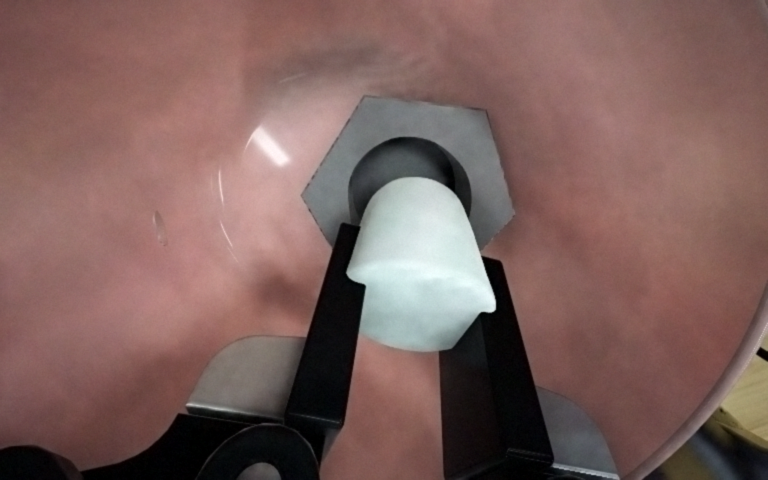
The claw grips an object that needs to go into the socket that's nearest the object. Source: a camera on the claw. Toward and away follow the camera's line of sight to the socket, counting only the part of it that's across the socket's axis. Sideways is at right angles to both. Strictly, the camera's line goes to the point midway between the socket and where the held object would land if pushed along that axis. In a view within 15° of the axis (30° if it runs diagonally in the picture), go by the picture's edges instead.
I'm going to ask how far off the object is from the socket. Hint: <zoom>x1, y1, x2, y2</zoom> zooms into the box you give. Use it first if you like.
<zoom>240, 150, 520, 430</zoom>
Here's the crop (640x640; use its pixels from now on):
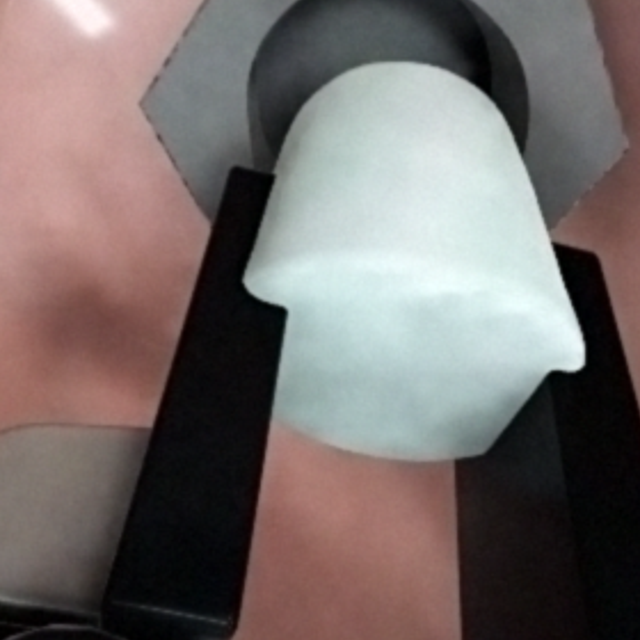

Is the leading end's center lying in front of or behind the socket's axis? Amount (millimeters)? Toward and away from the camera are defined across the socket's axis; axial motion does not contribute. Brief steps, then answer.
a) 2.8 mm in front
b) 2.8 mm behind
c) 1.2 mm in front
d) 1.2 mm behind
Leading end at (399, 166), socket at (391, 127)
Gap along the axis ≈ 5.4 mm
Pushed straight in, it lands at (393, 150)
Its miss has a component of 22.2 px away from the viewer
Scale that way ≈ 7.85 px/mm
Offset = 22.2 / 7.85 = 2.8 mm
Final answer: b

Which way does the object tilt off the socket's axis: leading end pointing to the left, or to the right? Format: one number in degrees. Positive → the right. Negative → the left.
13

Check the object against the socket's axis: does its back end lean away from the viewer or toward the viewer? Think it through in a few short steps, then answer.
Leading end at (399, 166)
20 mm back along its center line: (398, 299)
If it were straight, that would be at (430, 248)
The difference has a component of 41.6 px away from the viewer
At about 9.7 px/mm, that's 41.6 / 9.7 = 4.3 mm
Its back end leans asin(4.3 / 20) = 12° that way, so its leading end points toward the viewer
Final answer: away
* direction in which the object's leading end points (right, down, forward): [0.08, -0.65, 0.76]
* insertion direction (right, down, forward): [-0.04, -0.41, 0.91]
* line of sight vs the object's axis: 37°
